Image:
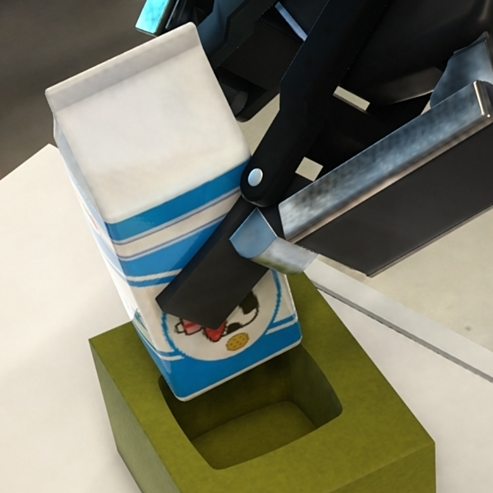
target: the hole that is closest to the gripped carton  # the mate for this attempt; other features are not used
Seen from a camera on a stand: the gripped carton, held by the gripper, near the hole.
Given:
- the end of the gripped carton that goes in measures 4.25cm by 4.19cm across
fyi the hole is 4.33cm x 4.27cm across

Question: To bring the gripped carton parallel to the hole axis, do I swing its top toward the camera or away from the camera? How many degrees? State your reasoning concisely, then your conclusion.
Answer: If it were straight, the gripped carton would be seen about 43° from end-on
It's seen about 40° from end-on
Its top leans 43 - 40 = 3° toward the camera, so its bottom points away from the camera
Final answer: Away, 3°
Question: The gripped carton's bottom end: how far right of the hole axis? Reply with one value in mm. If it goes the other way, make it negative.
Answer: -6.1
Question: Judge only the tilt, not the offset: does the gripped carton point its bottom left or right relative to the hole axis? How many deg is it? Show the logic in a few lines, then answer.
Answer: Bottom at (216, 330)
50 mm back along its center line: (175, 215)
If it were straight, that would be at (194, 202)
The difference has a component of 20.6 px left
At about 3.81 px/mm, that's 20.6 / 3.81 = 5.4 mm
Its top leans asin(5.4 / 50) = 6° that way, so its bottom points right
Final answer: Right, 6°
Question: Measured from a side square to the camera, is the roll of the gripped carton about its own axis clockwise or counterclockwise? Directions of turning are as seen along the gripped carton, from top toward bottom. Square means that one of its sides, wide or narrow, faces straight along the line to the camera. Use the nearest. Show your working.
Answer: Across its bottom, its midline runs from (155, 361) to (276, 299)
Square to the camera, that would run from (151, 353) to (281, 307)
So it's rolled about 10° counterclockwise
Final answer: Counterclockwise
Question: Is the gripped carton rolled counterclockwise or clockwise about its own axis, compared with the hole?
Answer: Clockwise
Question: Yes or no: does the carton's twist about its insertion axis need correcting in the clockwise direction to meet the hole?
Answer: No
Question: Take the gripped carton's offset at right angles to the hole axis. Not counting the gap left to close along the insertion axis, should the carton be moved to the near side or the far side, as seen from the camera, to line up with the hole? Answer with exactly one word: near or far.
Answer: near
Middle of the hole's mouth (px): (249, 394)
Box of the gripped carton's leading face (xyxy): [130, 258, 306, 407]
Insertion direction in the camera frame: [0.08, 0.68, 0.73]
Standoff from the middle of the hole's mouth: 4.6 mm
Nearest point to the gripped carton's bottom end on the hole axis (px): (247, 383)
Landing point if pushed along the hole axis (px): (218, 340)
